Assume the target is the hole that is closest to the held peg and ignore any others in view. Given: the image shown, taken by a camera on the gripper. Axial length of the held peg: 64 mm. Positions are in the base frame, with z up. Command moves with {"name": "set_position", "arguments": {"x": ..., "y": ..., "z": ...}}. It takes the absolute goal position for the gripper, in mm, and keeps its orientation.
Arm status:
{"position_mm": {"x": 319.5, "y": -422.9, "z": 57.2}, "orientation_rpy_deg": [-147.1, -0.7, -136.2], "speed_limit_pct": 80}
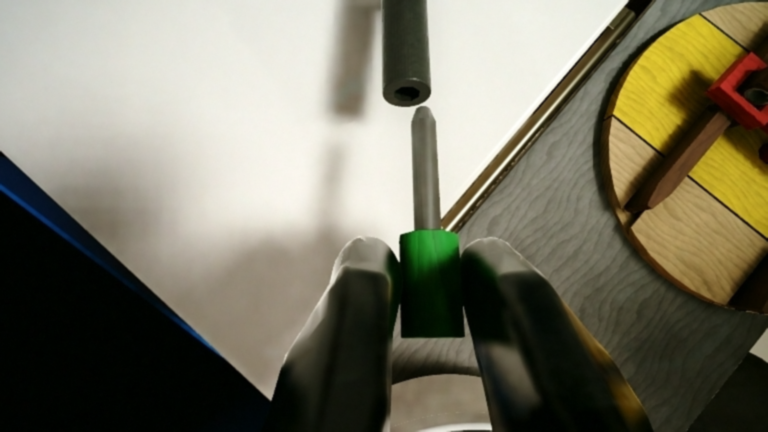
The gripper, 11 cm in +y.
{"name": "set_position", "arguments": {"x": 319.5, "y": -312.9, "z": 57.2}}
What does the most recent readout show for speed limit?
80%
